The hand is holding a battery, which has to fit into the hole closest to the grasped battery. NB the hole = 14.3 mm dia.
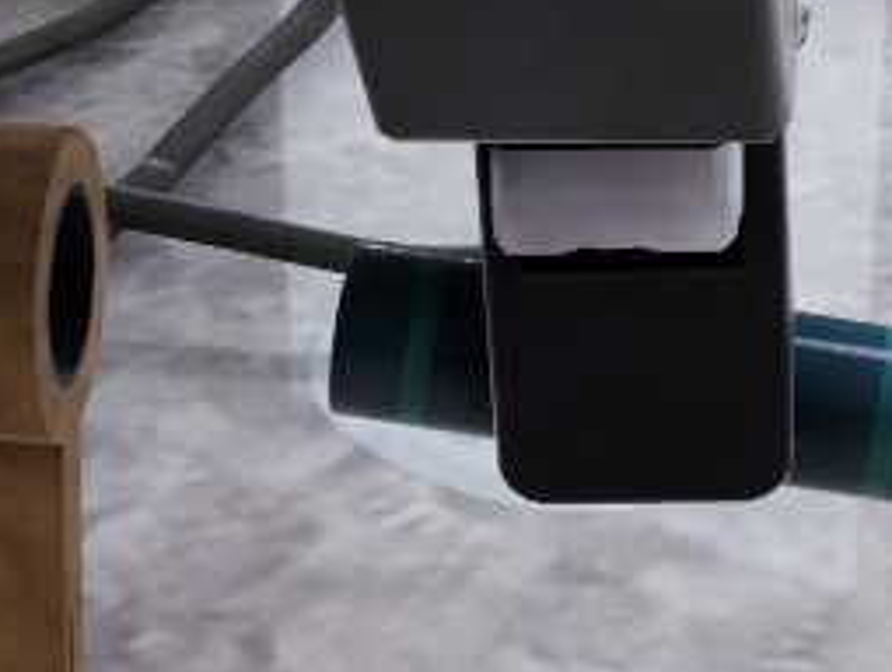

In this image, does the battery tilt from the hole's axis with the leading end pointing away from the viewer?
No
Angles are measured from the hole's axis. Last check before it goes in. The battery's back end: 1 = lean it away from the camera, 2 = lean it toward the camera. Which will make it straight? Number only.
2
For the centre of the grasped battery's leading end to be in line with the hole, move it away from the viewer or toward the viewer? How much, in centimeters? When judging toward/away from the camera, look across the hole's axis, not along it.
Toward, 0.3 cm
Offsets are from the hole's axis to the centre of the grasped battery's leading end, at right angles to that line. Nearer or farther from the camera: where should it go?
nearer
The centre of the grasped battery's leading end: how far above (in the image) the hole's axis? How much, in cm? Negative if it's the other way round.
-0.2
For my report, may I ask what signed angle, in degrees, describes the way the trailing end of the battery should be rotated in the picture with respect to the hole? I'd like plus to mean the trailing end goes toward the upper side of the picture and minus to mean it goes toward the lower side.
+5°
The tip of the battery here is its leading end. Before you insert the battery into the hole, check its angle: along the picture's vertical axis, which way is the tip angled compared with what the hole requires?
Up
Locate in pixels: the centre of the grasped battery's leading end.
[337, 326]
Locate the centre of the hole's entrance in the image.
[72, 285]
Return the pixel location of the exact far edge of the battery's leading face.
[342, 325]
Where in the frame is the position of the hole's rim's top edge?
[78, 192]
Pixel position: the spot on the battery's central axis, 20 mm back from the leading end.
[592, 366]
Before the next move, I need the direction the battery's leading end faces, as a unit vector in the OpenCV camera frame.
[-0.99, -0.16, 0.00]
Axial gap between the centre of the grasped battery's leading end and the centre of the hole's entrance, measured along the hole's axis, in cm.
2.0 cm
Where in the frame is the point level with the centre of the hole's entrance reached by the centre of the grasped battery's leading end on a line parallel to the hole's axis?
[78, 309]
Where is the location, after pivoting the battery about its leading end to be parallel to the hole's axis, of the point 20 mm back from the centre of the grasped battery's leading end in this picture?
[593, 343]
